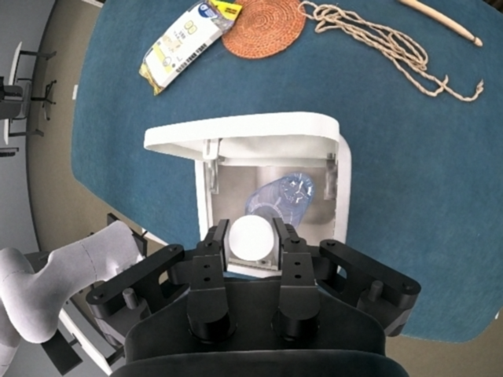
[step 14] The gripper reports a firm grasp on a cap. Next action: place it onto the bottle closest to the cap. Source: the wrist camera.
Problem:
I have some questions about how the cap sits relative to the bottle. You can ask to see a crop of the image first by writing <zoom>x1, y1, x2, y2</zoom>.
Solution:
<zoom>210, 170, 310, 270</zoom>
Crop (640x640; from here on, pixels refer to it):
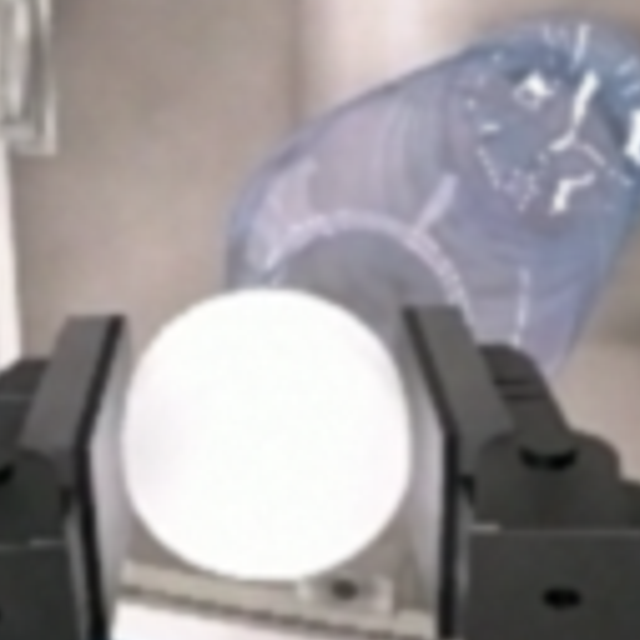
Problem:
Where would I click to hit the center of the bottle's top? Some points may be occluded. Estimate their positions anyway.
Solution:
[359, 319]
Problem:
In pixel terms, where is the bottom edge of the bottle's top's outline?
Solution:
[356, 423]
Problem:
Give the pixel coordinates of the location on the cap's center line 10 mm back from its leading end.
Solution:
[267, 457]
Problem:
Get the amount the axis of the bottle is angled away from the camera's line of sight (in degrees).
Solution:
26°
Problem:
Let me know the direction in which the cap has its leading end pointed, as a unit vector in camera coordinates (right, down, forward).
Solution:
[-0.01, -0.21, 0.98]
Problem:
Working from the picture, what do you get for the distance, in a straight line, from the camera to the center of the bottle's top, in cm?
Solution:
18.8 cm
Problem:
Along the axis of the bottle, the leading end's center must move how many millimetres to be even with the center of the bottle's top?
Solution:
35.3 mm
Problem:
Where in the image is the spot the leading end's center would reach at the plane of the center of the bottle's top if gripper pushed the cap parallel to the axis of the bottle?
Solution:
[362, 323]
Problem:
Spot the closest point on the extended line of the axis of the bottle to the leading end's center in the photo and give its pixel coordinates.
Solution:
[262, 414]
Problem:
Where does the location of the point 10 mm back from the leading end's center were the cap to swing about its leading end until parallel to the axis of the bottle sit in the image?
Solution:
[231, 453]
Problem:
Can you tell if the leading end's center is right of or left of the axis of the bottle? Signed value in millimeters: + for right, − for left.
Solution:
0.5
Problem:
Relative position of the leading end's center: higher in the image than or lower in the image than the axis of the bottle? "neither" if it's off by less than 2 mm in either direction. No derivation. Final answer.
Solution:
neither
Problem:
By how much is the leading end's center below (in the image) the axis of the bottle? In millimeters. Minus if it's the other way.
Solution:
0.5
